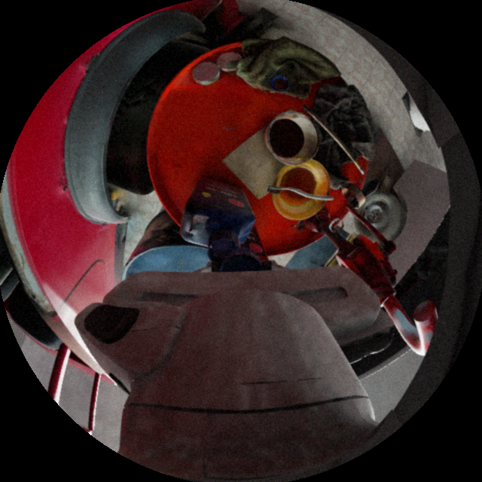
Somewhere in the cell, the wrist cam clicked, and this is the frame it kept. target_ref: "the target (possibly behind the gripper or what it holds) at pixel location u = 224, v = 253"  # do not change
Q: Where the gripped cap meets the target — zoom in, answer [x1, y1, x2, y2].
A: [190, 220, 290, 320]
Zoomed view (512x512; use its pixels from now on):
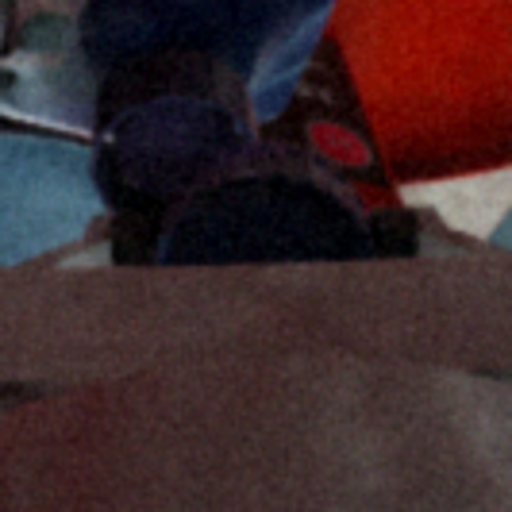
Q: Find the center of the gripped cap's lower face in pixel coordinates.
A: (264, 244)
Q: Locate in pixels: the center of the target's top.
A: (176, 169)
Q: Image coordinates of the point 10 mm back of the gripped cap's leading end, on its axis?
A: (265, 258)
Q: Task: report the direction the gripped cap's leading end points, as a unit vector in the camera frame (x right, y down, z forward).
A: [-0.01, -0.16, 0.99]
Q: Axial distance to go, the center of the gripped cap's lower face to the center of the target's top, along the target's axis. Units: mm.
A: 21.8 mm
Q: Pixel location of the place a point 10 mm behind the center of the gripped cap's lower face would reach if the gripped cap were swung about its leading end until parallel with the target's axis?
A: (270, 275)
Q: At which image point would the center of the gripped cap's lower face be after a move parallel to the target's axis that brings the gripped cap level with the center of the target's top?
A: (254, 184)
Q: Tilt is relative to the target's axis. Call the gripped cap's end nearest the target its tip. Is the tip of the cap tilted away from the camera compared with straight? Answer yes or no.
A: yes
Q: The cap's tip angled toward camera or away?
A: away
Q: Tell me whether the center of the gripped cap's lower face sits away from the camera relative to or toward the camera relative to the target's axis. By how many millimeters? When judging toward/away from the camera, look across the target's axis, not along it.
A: 7.6 mm away
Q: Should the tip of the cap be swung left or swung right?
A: It should be swung left.
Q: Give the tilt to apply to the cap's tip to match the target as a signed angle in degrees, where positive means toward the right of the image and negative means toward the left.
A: -4.3°
